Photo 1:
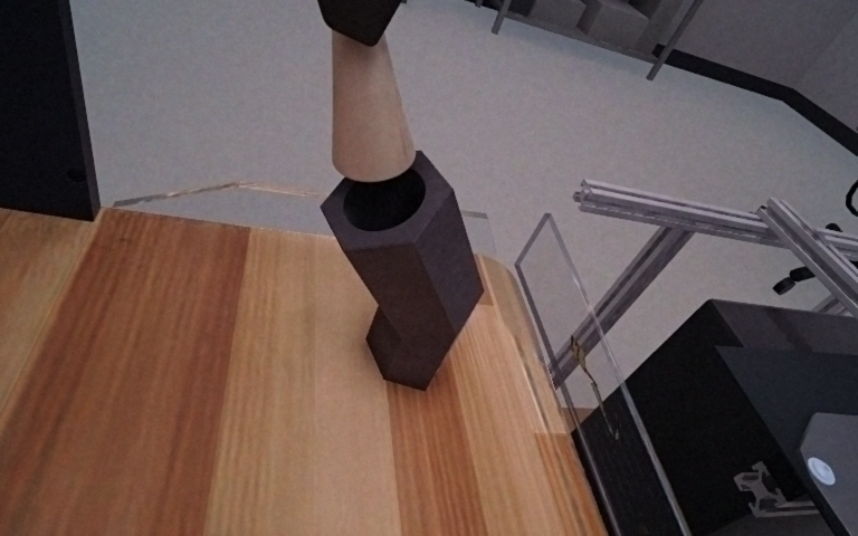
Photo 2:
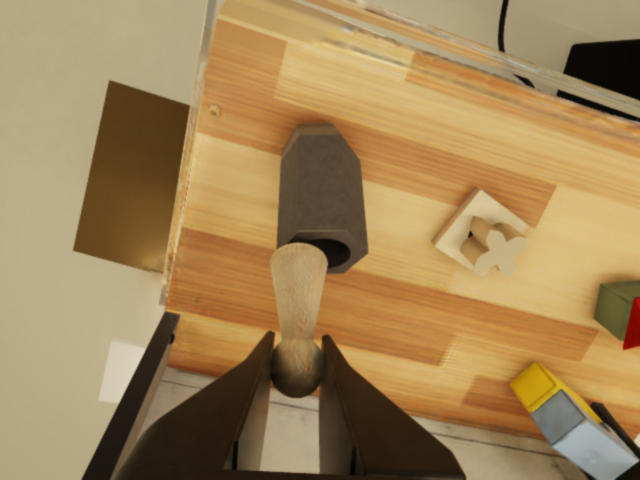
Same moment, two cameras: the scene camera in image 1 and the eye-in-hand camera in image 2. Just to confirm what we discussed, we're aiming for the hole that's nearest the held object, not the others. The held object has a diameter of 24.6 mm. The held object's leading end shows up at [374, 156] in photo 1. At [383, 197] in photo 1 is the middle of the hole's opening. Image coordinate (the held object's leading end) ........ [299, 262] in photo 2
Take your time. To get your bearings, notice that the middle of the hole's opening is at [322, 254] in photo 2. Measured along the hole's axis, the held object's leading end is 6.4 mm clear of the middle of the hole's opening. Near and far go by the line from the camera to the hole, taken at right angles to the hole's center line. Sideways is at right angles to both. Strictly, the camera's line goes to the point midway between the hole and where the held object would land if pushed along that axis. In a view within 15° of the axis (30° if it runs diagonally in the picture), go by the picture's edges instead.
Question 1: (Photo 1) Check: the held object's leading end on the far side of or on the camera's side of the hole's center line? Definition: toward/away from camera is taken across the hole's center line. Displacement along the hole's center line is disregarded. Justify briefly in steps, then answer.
Photo 1: leading end at [374, 156], hole at [383, 197]
Photo 2: leading end at [299, 262], hole at [322, 254]
Let g be the gap along the axis, d the offset away from photo 1's camera, and s the offset to the right in photo 1
s ≈ 2.5 mm
In photo 1 it looks 11.9 mm out along the axis: 0.73 g + 0.69 d - 0.01 s = 11.9
In photo 2 it looks -10.2 mm across the axis (right is positive): -0.99 d + 0.12 s = -10.2
Solving: g = 6.3 mm, d = 10.6 mm
Answer: far side
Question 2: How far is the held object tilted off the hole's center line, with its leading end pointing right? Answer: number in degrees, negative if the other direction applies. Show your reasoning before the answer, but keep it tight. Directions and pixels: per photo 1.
Leading end at [374, 156]
30 mm back along its center line: [361, 57]
If it were straight, that would be at [333, 67]
The difference has a component of 29.4 px right
At about 4.02 px/mm, that's 29.4 / 4.02 = 7.3 mm
Its rear end leans asin(7.3 / 30) = 14° that way, so its leading end points left
Answer: -14
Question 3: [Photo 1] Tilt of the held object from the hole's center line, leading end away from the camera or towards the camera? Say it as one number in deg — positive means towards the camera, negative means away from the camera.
1
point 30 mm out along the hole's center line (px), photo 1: [344, 115]
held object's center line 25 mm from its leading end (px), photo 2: [298, 308]
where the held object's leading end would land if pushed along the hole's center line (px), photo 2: [299, 250]
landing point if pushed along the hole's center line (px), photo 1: [381, 171]
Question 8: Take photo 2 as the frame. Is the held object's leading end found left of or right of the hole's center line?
left
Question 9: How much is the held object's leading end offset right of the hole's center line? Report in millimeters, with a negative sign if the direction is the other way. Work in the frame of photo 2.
-10.3
